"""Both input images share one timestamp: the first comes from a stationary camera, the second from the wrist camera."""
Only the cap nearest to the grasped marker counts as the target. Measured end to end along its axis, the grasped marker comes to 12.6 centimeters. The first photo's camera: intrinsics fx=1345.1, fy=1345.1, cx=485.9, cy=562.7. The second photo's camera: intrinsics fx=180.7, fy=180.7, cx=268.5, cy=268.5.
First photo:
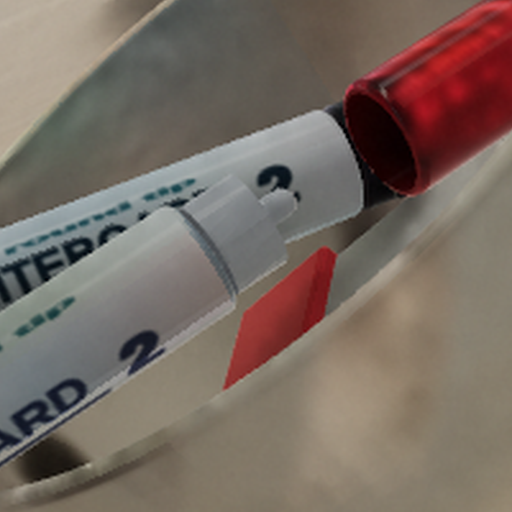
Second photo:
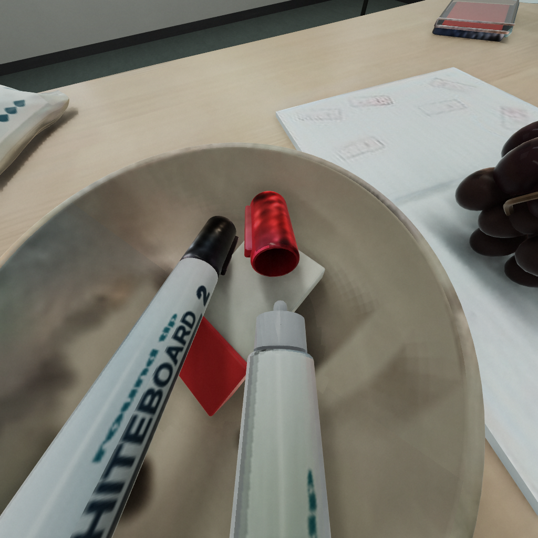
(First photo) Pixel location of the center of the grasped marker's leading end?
(293,195)
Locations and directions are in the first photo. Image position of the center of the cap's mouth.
(381,143)
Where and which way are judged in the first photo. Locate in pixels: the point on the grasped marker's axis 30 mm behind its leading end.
(74,340)
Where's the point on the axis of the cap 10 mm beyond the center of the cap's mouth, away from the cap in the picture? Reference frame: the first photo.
(316,186)
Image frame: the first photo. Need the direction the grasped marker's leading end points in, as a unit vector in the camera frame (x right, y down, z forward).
[0.78, -0.59, 0.21]
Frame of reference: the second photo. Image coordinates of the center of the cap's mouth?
(275,263)
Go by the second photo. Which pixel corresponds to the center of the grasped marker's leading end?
(280,300)
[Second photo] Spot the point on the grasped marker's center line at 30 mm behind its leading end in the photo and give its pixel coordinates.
(279,478)
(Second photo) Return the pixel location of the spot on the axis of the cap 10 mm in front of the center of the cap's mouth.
(279,291)
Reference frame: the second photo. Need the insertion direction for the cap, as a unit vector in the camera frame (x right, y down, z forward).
[-0.08, -0.77, 0.63]
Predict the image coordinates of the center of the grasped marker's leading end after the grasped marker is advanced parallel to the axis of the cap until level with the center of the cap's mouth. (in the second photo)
(275,262)
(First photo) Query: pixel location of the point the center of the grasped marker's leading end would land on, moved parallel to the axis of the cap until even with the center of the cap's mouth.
(378,138)
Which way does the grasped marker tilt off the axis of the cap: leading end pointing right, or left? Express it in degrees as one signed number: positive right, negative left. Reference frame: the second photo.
7
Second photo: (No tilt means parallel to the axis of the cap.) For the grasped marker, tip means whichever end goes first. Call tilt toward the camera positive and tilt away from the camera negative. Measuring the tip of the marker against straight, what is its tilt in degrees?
+2°
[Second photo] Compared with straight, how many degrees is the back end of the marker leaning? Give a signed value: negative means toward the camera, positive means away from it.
+2°
